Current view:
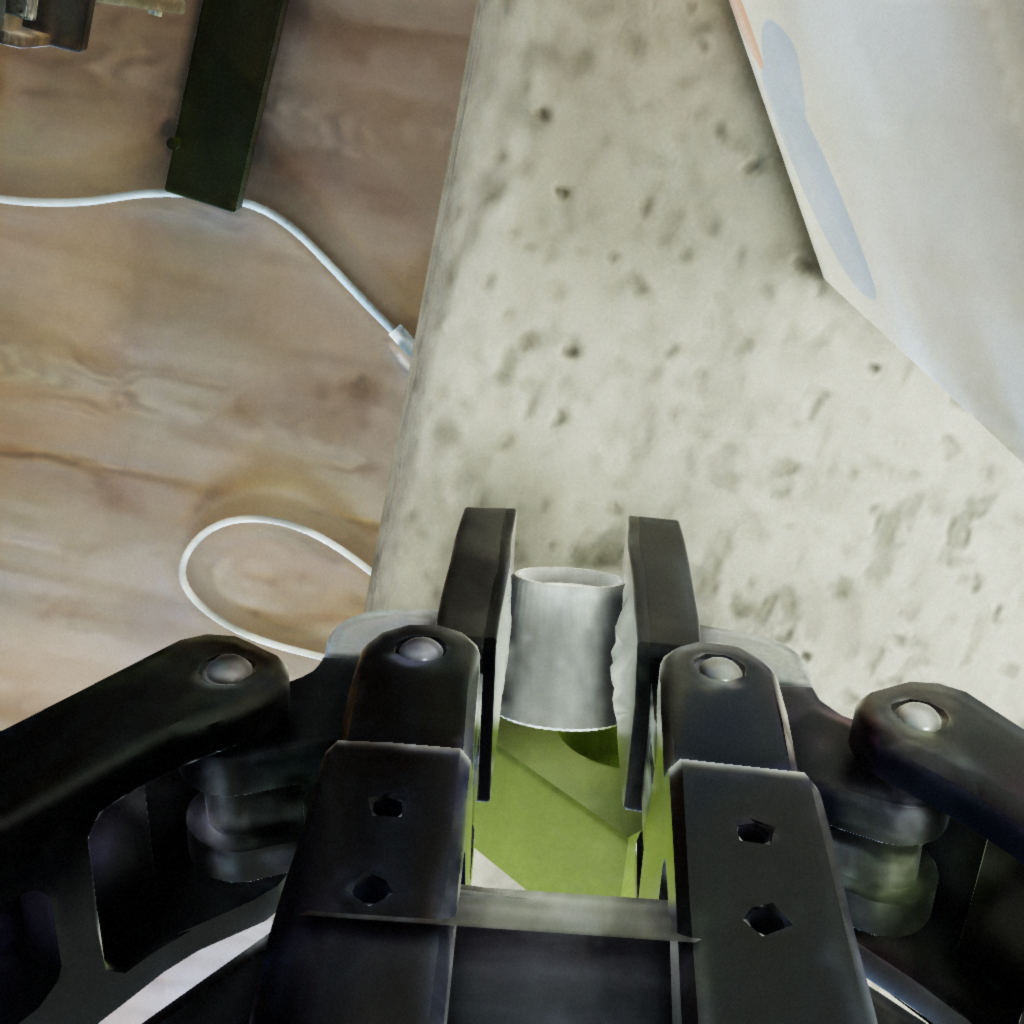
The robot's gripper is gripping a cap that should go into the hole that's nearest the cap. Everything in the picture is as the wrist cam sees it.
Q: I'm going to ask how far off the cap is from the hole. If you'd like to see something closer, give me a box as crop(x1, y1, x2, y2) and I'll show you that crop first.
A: crop(250, 480, 720, 950)
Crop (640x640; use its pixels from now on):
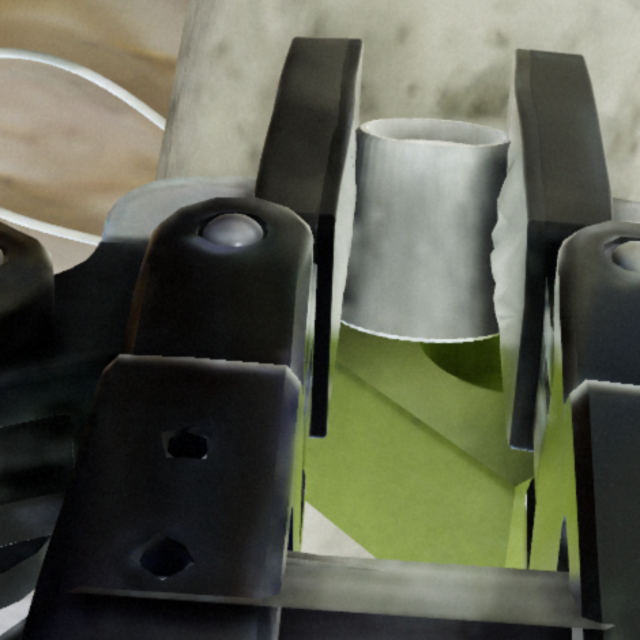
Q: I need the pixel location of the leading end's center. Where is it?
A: [421, 316]
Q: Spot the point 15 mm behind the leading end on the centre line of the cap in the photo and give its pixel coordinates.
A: [431, 162]
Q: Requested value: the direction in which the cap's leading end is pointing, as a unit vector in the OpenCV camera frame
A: [-0.06, 0.99, 0.12]
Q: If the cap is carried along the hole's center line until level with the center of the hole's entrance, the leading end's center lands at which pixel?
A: [414, 385]
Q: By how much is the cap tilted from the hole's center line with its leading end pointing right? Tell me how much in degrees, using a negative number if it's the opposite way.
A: 3
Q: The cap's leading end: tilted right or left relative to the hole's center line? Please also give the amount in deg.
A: Right, 3 degrees
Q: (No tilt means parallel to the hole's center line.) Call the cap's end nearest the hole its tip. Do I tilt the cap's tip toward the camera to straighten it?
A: No.
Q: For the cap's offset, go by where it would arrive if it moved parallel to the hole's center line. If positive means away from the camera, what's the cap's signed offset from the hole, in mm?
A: -11 mm
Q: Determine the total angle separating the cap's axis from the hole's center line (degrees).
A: 15 degrees
